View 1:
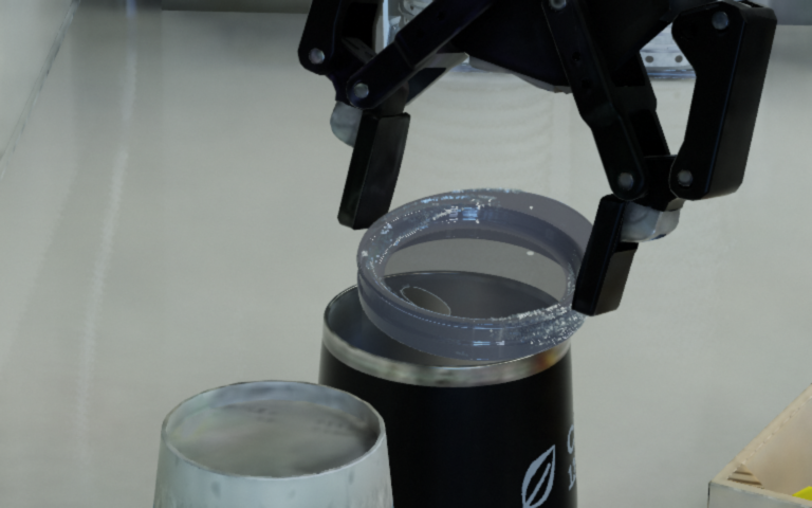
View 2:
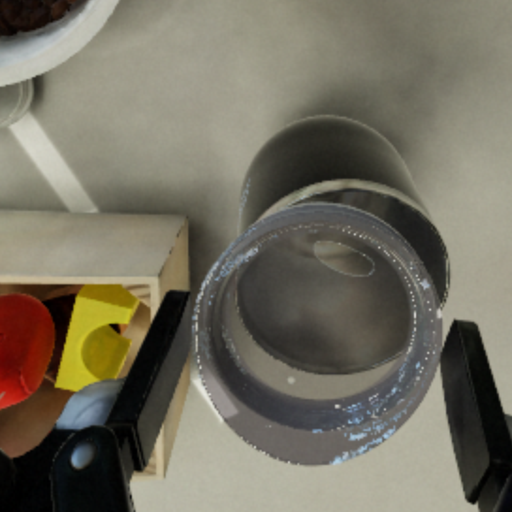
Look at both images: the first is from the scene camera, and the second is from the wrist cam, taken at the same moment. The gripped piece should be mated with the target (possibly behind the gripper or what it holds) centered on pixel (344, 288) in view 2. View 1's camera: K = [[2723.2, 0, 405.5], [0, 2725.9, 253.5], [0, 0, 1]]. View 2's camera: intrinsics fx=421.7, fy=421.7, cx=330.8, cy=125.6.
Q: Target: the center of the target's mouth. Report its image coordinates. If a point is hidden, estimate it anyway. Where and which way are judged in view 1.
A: (446, 317)
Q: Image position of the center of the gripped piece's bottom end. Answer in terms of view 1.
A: (475, 298)
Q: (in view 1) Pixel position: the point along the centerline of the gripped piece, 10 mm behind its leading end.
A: (477, 271)
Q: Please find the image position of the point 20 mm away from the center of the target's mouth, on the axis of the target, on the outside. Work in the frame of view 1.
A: (448, 259)
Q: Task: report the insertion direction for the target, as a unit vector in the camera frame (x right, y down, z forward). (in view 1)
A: [-0.02, 0.93, 0.37]
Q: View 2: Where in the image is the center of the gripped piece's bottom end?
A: (319, 306)
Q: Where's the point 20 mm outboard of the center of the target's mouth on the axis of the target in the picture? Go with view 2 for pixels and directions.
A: (352, 328)
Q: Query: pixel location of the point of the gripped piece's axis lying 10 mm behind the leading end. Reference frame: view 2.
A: (318, 323)
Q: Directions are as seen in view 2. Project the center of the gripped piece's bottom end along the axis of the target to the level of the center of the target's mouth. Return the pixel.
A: (318, 289)
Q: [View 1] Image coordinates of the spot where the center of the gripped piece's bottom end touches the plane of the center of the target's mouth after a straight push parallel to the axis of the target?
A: (474, 322)
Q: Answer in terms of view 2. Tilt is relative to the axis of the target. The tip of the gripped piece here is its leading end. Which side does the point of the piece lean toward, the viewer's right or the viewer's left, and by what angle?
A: The viewer's right, 4°
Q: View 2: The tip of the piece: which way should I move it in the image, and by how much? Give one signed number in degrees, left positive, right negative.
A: 4°
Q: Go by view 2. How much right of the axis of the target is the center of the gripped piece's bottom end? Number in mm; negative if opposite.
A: -9.6
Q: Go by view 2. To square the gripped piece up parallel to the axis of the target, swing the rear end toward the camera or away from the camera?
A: Away
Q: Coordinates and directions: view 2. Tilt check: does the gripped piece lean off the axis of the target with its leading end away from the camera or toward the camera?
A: Away
